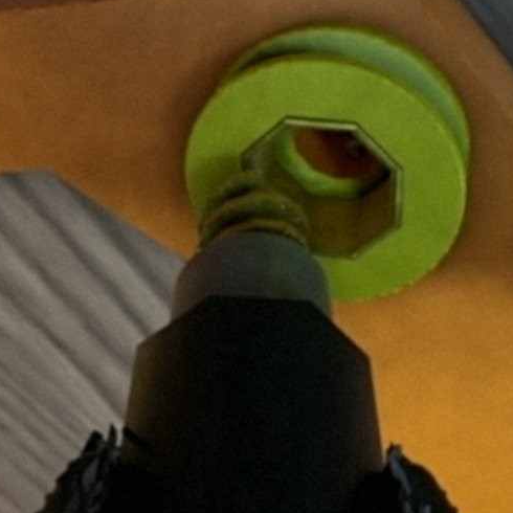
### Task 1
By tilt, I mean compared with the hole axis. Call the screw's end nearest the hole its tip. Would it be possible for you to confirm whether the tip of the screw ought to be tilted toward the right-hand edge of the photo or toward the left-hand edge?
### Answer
It ought to be tilted toward the right-hand edge.
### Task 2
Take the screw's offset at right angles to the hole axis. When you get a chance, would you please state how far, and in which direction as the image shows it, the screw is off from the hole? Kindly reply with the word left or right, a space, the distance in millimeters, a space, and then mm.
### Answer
left 6.6 mm
